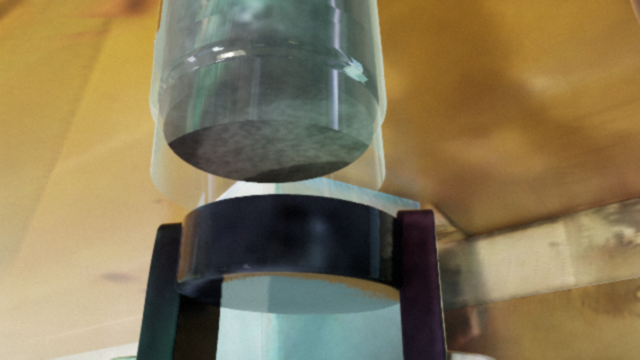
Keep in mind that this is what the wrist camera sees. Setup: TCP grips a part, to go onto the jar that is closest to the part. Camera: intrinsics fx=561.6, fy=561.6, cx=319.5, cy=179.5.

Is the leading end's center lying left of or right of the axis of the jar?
right

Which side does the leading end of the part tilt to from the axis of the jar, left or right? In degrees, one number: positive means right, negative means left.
3

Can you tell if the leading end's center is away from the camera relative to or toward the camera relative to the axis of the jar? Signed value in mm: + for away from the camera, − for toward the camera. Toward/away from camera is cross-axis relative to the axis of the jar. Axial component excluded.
20

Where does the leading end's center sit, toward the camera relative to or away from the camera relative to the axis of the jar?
away

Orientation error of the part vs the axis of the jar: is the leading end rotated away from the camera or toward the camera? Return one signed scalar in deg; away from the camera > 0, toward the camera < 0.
-4
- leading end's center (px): x=295, y=232
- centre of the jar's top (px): x=270, y=138
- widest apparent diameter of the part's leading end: 224 px
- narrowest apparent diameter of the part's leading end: 67 px
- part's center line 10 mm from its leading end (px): x=292, y=281
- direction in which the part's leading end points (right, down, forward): [0.03, -0.92, 0.38]
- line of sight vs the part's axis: 73°
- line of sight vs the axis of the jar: 60°
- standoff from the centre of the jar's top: 10 mm
